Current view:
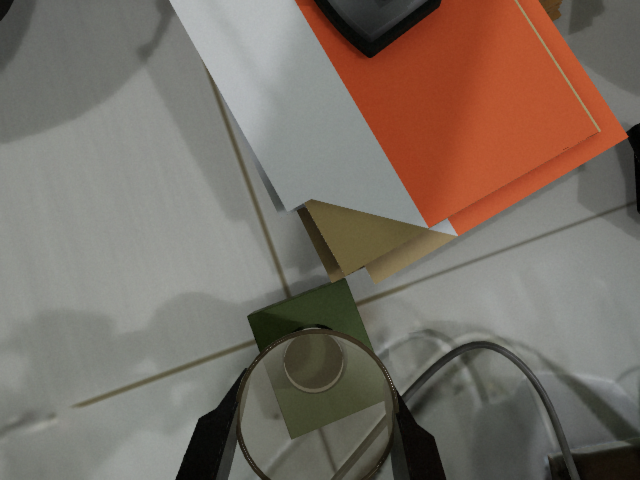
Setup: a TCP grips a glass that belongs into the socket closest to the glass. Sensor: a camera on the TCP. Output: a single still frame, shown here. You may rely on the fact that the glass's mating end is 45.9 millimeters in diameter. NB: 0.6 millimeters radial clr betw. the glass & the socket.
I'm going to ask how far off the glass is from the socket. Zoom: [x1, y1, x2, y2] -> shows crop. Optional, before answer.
[230, 270, 400, 440]
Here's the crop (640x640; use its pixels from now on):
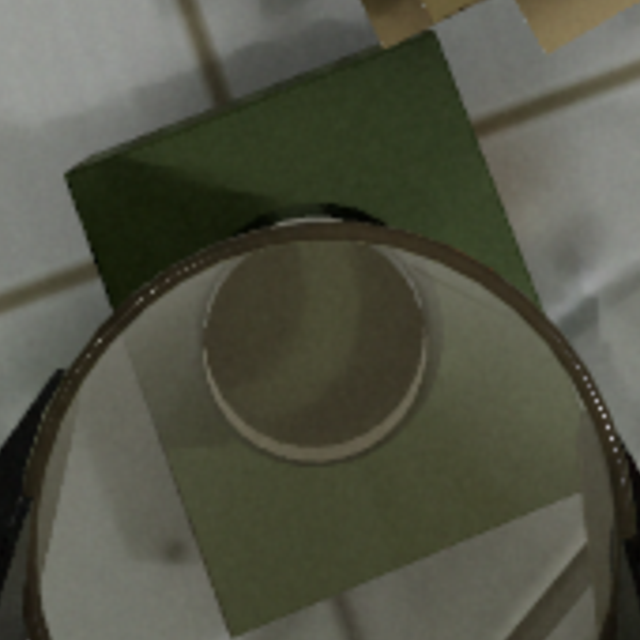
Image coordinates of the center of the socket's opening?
[315, 333]
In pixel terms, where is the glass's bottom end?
[314, 333]
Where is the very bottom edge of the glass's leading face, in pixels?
[314, 450]
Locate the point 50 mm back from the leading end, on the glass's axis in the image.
[320, 417]
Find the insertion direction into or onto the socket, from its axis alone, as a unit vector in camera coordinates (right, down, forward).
[-0.04, 0.10, 0.99]
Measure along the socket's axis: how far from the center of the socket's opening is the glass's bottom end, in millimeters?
Unclear from nearly end-on: probably 6 to 32 mm. A side view would help.
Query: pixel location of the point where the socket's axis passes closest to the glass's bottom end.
[316, 345]
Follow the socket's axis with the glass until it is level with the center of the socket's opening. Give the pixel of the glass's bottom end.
[313, 321]
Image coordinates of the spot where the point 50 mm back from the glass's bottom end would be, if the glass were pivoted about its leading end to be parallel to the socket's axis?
[323, 418]
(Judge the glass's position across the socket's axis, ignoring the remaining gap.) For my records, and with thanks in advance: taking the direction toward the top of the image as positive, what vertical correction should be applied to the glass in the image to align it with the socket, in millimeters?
-2 mm
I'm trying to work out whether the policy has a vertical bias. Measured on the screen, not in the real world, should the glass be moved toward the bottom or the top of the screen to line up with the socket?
Bottom
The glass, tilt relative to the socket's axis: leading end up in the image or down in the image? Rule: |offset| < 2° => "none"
none
